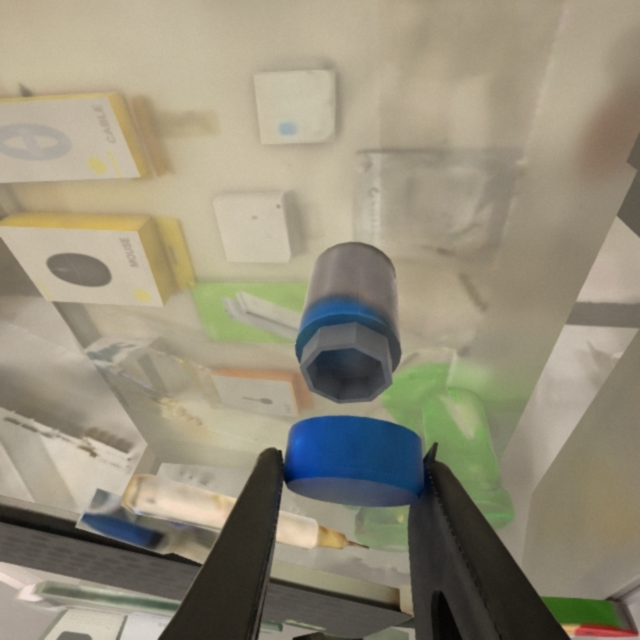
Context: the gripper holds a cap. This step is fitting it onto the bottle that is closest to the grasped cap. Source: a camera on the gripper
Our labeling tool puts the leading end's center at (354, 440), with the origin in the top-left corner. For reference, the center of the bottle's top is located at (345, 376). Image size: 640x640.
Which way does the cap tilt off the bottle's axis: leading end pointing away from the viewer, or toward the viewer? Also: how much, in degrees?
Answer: 13.8 degrees toward
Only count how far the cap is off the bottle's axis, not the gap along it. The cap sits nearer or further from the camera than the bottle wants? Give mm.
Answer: Further, 2.4 mm.
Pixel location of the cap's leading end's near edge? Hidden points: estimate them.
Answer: (356, 416)
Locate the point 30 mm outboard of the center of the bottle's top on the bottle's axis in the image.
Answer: (334, 517)
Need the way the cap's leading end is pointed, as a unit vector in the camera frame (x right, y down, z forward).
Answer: [0.10, -0.82, 0.57]
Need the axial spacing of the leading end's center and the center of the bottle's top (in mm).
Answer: 14.2
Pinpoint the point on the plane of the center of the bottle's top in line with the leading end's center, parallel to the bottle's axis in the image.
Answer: (356, 383)
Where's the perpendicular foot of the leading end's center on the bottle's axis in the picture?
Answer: (341, 432)
